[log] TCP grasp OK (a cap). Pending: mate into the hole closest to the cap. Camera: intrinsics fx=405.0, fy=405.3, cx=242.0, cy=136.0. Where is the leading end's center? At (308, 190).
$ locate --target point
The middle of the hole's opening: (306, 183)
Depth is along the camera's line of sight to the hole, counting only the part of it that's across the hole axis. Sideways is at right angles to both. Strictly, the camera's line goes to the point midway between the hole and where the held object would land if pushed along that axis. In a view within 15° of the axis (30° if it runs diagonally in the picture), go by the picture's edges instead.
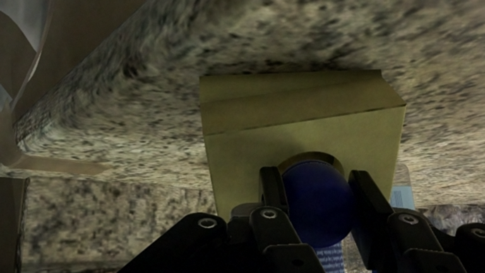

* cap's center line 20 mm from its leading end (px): (318, 213)
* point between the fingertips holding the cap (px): (311, 191)
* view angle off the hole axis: 45°
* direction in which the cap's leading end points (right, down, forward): [-0.02, -0.31, 0.95]
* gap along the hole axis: 0.50 cm
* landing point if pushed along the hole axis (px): (305, 182)
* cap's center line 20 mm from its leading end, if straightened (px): (322, 225)
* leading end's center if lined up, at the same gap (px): (309, 190)
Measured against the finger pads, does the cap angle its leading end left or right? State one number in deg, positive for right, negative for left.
-1
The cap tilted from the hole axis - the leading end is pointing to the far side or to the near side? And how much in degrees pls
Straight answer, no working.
far side, 18°
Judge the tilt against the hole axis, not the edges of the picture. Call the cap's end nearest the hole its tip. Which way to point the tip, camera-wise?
Toward the camera.
